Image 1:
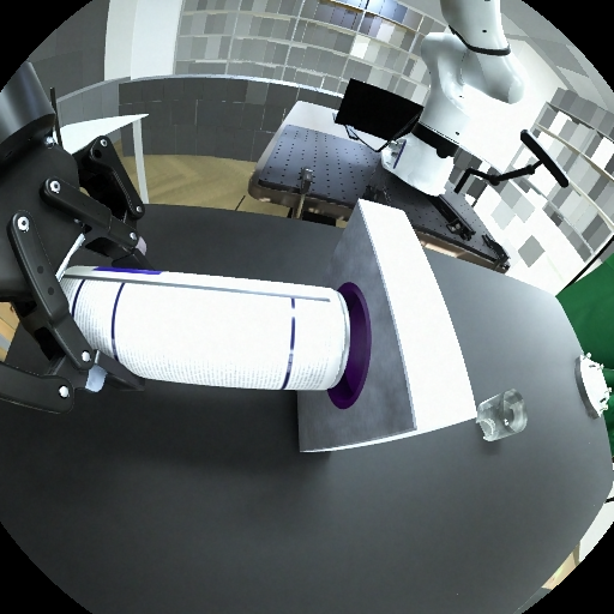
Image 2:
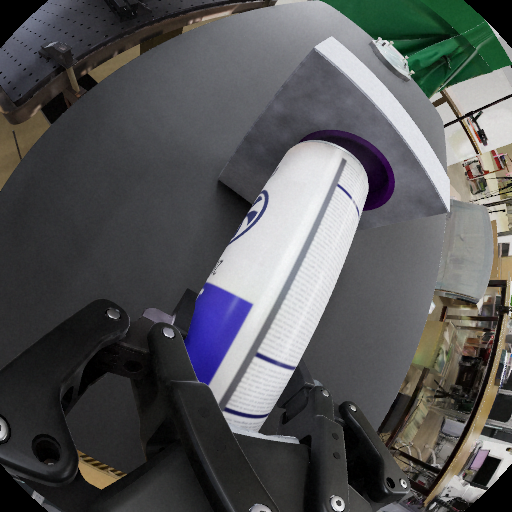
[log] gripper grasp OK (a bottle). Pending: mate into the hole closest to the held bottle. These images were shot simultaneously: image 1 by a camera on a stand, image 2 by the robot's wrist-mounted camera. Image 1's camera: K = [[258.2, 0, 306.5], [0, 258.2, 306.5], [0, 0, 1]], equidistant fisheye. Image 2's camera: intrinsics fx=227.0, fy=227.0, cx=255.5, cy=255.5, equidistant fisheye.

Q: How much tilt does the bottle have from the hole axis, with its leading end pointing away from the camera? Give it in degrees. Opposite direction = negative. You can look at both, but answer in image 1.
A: 1
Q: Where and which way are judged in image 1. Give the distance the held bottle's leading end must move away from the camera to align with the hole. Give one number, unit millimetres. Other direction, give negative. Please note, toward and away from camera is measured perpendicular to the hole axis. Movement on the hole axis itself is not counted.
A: -9.8
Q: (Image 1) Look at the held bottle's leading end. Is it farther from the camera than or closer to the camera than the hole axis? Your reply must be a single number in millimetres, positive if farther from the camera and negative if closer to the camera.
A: 9.8
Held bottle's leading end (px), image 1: [330, 339]
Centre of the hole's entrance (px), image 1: [341, 345]
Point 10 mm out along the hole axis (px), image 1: [324, 344]
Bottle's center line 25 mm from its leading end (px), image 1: [289, 336]
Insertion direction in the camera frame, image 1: [0.97, 0.09, 0.23]
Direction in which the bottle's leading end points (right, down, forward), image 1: [0.96, 0.09, 0.25]
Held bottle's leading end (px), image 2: [326, 174]
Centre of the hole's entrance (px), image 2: [342, 175]
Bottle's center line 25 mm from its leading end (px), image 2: [313, 201]
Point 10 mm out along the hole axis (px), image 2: [337, 185]
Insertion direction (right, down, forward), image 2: [0.48, -0.83, 0.27]
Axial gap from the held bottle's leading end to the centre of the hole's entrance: 3.3 mm
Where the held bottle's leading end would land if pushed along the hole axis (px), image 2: [327, 171]
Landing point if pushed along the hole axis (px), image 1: [335, 339]
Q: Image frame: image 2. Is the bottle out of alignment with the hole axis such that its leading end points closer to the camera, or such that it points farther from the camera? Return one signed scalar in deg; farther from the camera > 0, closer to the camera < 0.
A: 0
